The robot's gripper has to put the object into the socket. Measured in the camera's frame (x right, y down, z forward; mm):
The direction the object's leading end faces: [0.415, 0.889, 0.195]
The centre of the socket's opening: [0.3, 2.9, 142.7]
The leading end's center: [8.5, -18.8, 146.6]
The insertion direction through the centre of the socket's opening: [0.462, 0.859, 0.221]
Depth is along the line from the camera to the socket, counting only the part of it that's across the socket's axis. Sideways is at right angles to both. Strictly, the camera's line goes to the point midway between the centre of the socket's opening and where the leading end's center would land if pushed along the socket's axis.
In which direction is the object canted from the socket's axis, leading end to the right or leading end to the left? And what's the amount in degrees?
3.1° left
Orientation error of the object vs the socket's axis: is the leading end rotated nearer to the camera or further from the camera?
Nearer
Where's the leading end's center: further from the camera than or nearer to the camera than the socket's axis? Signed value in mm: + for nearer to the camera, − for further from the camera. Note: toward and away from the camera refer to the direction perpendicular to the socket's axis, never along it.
-8.0
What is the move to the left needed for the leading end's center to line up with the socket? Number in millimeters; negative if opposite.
17.2
